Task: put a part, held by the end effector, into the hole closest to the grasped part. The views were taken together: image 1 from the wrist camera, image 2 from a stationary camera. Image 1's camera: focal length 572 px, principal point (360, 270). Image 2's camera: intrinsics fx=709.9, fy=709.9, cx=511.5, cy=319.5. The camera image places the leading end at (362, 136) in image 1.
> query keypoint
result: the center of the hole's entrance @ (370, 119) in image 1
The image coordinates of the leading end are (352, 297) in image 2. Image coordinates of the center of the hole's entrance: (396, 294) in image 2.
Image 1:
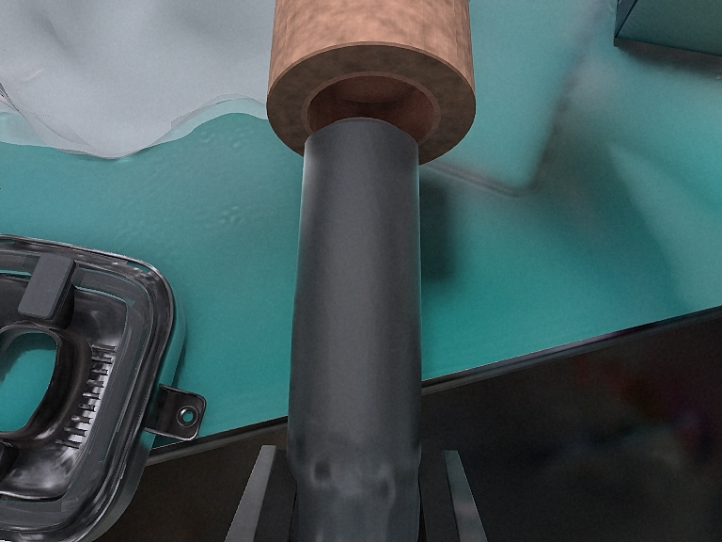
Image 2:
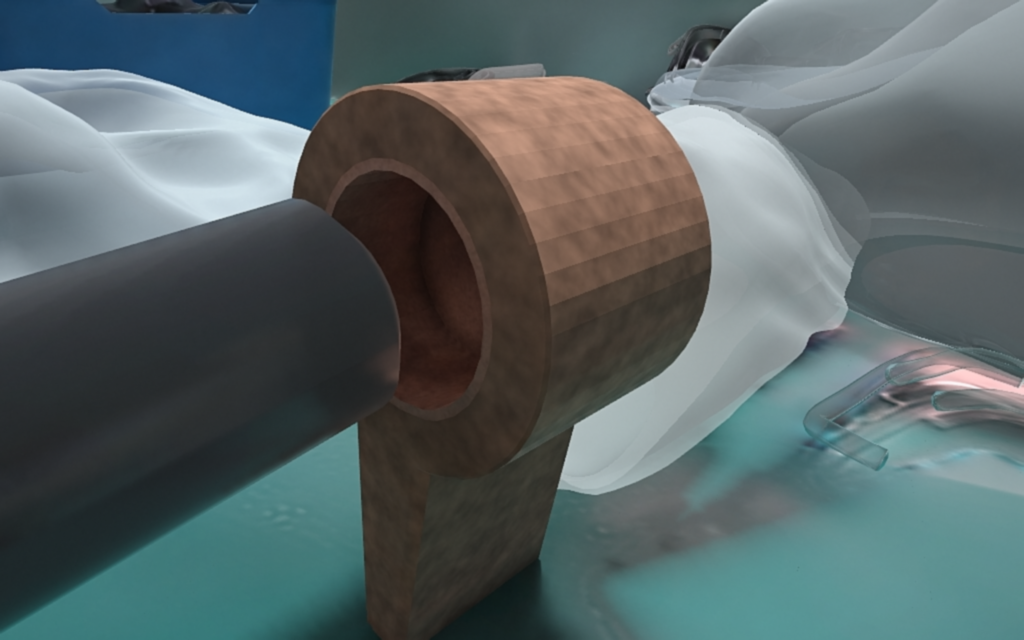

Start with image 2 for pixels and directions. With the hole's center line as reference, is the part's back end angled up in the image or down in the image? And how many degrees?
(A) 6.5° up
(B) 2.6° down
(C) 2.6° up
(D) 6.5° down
D
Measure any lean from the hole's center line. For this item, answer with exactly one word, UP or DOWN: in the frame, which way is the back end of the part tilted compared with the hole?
DOWN
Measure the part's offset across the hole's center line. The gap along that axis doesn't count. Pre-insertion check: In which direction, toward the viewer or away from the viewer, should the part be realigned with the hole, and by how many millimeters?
Toward the viewer, 2 mm
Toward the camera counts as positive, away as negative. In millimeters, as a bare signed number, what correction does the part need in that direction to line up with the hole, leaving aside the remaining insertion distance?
2
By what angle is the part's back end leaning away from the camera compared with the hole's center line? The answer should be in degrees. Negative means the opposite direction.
+3.9
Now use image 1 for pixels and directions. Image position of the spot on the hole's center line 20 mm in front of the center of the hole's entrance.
(370, 170)
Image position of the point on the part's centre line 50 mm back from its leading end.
(357, 281)
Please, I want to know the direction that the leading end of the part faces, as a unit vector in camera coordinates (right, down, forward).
[0.03, -0.97, 0.24]
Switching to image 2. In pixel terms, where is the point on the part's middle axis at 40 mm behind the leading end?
(112, 401)
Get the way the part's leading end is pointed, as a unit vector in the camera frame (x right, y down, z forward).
[0.69, -0.38, 0.62]
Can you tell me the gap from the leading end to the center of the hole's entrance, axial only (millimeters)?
7 mm
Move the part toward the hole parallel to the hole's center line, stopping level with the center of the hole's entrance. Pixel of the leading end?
(386, 288)
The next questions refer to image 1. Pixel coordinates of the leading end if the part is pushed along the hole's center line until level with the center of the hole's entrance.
(362, 118)
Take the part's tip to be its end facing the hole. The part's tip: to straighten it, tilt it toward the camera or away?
Away, by 7.6°.
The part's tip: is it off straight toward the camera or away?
Toward, by 7.6°.
